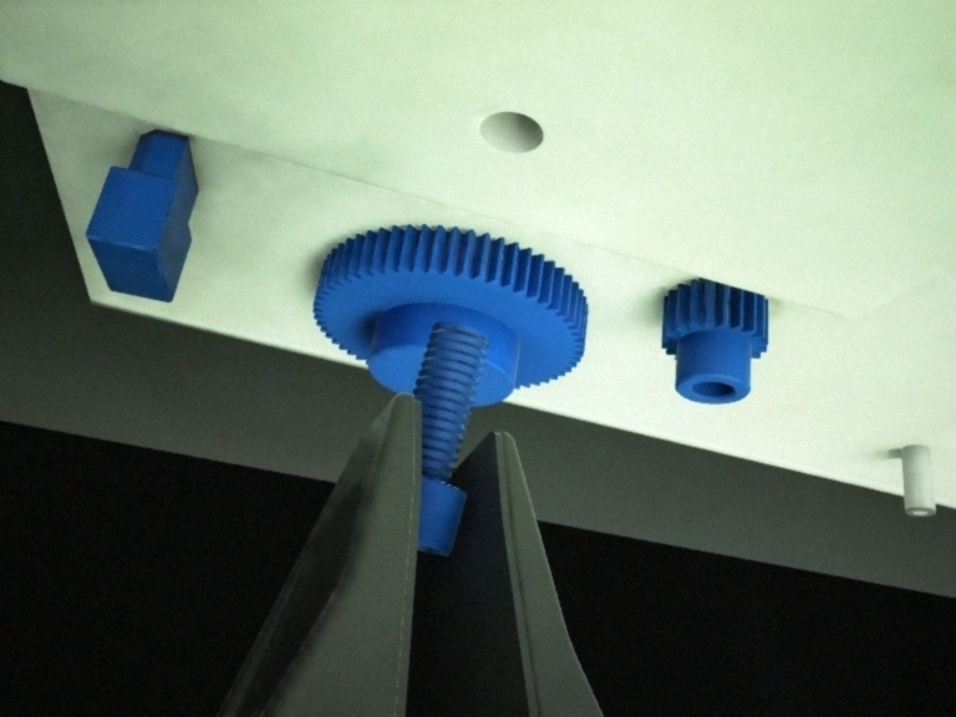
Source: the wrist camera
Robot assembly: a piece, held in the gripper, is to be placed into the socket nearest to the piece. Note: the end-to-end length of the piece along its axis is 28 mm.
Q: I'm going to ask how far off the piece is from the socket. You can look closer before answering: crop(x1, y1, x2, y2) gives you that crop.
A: crop(200, 0, 790, 590)
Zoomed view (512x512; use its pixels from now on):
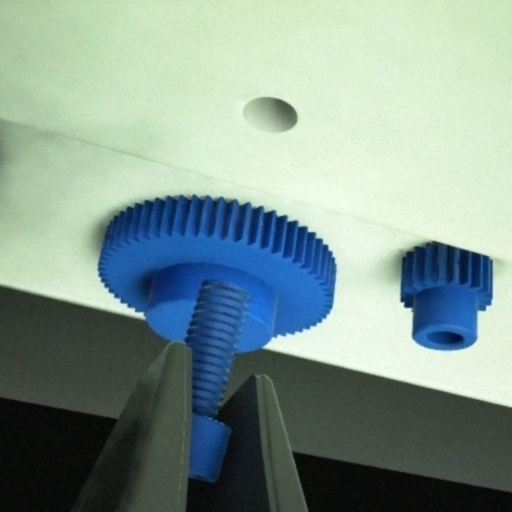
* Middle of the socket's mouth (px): (269, 116)
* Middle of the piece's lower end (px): (226, 289)
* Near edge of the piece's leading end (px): (227, 281)
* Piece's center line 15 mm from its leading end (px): (199, 384)
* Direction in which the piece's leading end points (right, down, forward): [0.26, -0.93, 0.27]
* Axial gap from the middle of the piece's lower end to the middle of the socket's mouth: 31.2 mm
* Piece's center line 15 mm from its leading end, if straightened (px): (211, 383)
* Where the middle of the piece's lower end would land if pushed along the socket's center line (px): (253, 124)

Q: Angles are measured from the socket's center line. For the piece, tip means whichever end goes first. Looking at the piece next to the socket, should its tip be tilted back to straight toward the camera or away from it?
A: Its tip should be tilted back away from the camera.

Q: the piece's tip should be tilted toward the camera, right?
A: no

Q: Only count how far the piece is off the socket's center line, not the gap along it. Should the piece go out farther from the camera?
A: No

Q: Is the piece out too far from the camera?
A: Yes

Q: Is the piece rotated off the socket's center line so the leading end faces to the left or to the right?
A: Right

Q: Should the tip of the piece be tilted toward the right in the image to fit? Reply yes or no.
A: no
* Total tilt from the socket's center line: 11 degrees
